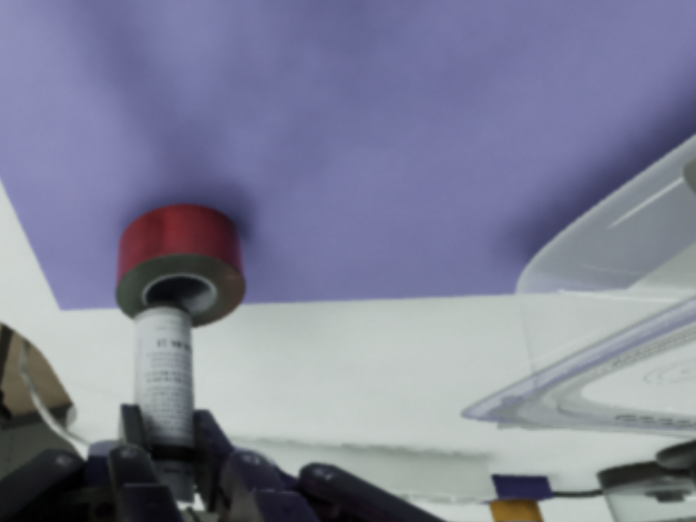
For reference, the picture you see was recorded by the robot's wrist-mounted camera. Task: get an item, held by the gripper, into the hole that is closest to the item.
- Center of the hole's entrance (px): [179, 297]
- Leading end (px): [162, 314]
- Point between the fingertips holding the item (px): [162, 431]
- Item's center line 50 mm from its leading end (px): [163, 428]
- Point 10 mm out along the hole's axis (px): [179, 318]
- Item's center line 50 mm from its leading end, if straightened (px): [160, 425]
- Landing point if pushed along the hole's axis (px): [162, 310]
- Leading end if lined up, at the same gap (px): [179, 301]
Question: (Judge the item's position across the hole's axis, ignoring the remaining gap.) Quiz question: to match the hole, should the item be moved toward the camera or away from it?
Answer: Toward it
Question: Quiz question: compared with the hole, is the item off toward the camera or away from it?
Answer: Away from it
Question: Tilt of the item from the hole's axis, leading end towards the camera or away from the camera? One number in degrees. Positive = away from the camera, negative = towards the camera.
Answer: -3
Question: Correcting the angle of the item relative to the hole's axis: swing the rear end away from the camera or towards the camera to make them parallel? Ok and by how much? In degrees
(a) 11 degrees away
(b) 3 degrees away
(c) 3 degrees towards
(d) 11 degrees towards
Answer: c
